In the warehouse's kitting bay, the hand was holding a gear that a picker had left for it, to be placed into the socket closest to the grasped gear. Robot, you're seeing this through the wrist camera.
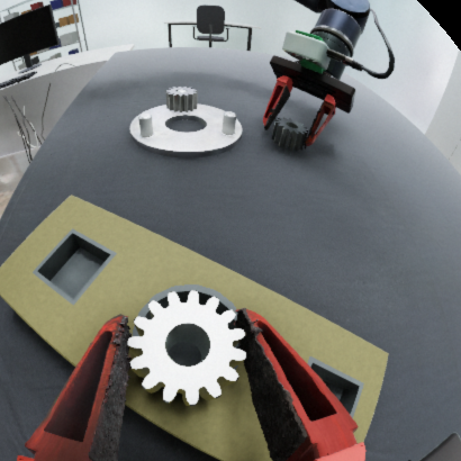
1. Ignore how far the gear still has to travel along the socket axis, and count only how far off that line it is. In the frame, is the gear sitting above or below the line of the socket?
Below
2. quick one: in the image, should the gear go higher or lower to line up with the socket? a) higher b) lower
a
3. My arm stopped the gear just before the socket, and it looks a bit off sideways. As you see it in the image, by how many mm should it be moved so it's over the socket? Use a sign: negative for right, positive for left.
-2.7 mm
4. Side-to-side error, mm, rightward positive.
-2.7 mm
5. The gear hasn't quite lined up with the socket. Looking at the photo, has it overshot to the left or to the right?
It has overshot to the left.
